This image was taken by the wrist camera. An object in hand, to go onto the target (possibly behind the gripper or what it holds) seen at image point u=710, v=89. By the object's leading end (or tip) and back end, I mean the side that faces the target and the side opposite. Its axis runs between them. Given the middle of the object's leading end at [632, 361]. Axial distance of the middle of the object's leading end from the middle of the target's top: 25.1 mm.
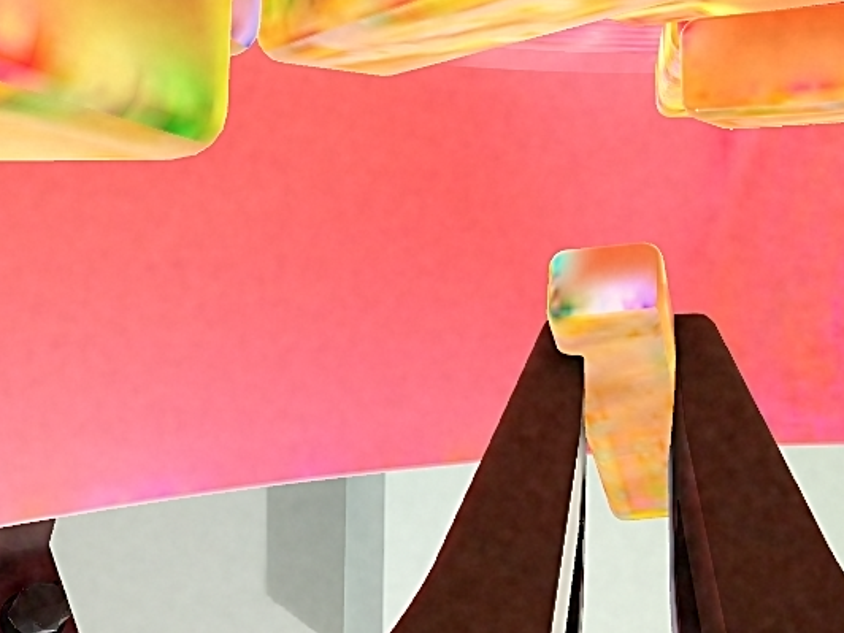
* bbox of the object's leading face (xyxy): [546, 232, 699, 460]
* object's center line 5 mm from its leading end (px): [633, 410]
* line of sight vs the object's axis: 58 degrees
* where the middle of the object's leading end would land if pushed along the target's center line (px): [628, 90]
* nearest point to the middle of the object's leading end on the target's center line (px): [718, 358]

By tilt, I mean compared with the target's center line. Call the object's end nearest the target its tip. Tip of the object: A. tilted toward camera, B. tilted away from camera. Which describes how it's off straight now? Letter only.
B

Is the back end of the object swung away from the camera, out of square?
No

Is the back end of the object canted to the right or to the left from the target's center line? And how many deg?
right, 1 degree

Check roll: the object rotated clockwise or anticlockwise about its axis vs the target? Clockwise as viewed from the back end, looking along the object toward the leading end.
anticlockwise

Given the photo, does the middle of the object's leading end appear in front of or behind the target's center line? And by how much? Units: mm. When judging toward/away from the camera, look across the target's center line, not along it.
in front, 0.3 mm

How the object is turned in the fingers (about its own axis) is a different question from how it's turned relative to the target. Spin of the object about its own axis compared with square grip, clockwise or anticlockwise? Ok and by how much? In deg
anticlockwise, 9 degrees
